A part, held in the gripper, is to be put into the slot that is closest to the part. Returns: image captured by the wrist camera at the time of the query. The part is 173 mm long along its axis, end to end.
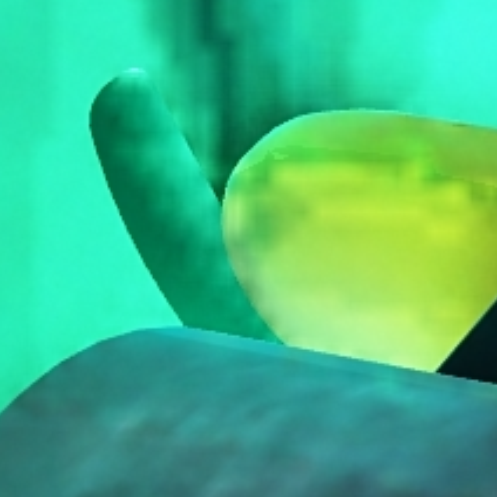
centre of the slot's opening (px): x=192, y=251
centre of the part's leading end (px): x=265, y=267
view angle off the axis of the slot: 37°
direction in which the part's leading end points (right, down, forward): [-0.62, -0.07, 0.78]
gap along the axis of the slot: 1.0 mm
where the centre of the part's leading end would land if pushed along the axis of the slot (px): x=255, y=265

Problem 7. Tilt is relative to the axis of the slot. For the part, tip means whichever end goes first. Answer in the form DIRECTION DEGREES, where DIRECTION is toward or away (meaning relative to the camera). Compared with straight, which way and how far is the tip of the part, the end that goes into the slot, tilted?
away 2

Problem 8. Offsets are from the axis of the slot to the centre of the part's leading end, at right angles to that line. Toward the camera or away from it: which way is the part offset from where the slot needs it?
Away

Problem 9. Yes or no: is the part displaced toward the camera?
No
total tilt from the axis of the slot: 3°
